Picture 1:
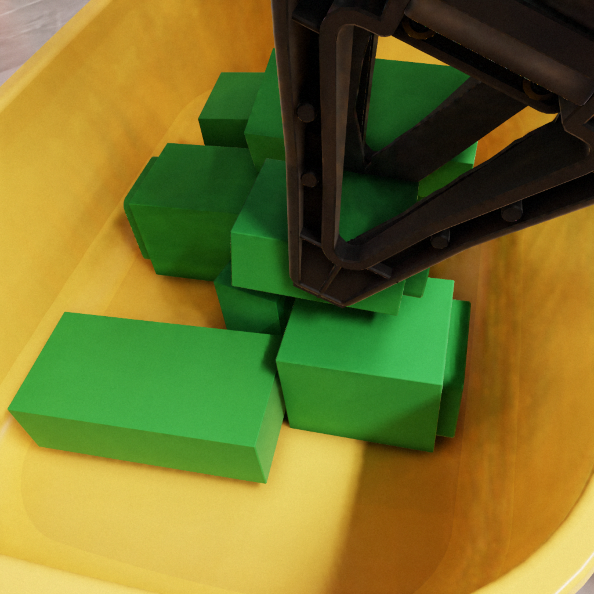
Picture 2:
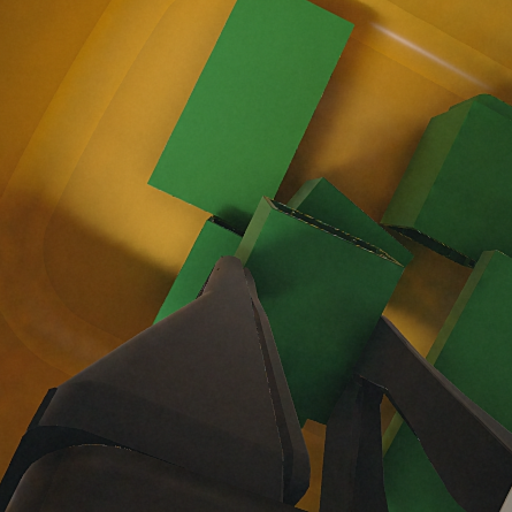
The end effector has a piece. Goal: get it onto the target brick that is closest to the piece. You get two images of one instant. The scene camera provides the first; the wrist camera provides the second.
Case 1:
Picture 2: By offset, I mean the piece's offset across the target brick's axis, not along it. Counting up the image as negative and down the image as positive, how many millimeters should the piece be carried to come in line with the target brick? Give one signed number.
+6.5 mm
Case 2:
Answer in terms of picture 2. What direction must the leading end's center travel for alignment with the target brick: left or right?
Left
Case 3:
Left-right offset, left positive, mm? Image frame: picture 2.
-14.0 mm
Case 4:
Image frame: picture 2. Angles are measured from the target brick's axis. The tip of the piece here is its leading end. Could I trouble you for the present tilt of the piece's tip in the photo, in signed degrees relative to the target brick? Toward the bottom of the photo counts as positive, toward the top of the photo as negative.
-10°
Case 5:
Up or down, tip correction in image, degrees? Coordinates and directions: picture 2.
Down 10°
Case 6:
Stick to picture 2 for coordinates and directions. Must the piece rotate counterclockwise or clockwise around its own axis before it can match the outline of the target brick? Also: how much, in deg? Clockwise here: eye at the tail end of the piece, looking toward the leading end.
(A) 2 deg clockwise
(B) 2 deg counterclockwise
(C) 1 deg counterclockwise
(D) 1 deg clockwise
A
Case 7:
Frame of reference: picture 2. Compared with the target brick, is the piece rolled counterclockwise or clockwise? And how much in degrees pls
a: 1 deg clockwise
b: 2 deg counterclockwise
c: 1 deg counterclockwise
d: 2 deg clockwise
b
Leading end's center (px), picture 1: (325, 258)
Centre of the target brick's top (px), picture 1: (368, 318)
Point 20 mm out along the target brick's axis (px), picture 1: (366, 260)
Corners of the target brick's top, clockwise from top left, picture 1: (305, 262), (455, 279), (443, 385), (273, 360)
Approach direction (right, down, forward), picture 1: [0.10, 0.66, 0.75]
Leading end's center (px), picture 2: (288, 295)
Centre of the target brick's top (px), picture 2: (228, 316)
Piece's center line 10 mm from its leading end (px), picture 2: (295, 310)
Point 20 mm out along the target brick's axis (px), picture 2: (228, 336)
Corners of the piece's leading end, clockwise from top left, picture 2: (262, 194), (380, 248), (311, 389), (191, 344)
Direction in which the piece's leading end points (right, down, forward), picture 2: [-0.18, -0.14, 0.97]
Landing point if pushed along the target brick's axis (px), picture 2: (284, 289)
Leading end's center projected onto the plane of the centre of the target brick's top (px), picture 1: (327, 284)
